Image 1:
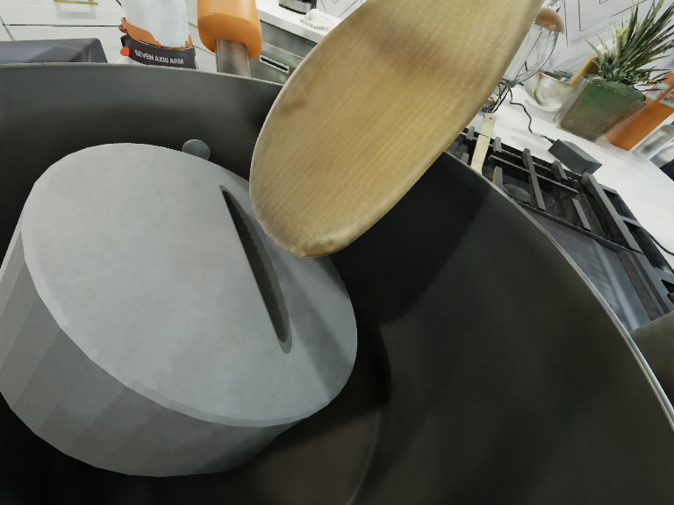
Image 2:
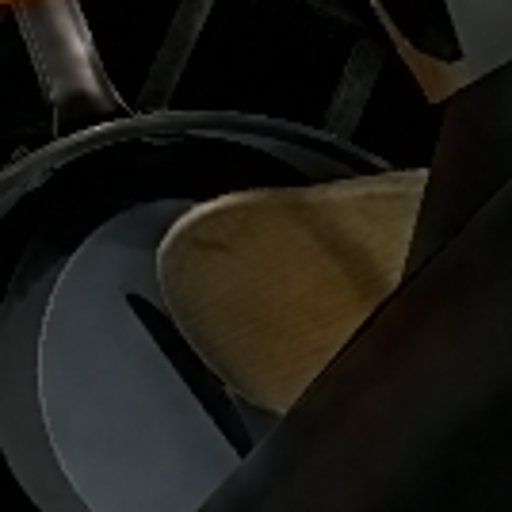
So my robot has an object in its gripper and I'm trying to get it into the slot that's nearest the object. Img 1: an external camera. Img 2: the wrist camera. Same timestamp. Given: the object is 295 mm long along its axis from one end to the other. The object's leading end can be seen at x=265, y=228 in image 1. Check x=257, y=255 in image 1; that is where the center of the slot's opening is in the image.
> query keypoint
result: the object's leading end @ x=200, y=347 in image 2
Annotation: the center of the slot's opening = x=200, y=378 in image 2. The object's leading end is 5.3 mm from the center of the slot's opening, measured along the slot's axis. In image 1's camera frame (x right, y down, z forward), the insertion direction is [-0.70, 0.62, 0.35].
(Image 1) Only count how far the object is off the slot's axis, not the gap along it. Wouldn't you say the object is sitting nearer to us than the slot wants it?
No

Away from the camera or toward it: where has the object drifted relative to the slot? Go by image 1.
Away from it

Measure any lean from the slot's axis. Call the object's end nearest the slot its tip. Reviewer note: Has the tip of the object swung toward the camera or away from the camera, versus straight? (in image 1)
The tip has swung 8° toward the camera.

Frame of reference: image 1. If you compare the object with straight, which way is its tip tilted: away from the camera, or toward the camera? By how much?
Toward the camera, 8 degrees

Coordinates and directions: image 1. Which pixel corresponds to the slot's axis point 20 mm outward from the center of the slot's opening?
x=298, y=212

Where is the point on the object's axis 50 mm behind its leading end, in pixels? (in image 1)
x=371, y=101

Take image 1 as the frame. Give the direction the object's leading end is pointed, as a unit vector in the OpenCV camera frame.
[-0.67, 0.70, 0.24]

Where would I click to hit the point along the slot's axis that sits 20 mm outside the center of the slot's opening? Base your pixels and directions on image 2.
x=246, y=373

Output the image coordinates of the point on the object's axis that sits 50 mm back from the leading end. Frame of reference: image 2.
x=321, y=297

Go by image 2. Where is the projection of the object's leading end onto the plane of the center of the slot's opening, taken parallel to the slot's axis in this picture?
x=188, y=349

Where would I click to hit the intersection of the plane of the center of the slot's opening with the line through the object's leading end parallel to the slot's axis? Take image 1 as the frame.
x=256, y=238

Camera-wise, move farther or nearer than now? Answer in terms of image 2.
Farther

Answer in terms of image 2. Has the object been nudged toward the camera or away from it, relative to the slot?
Toward it
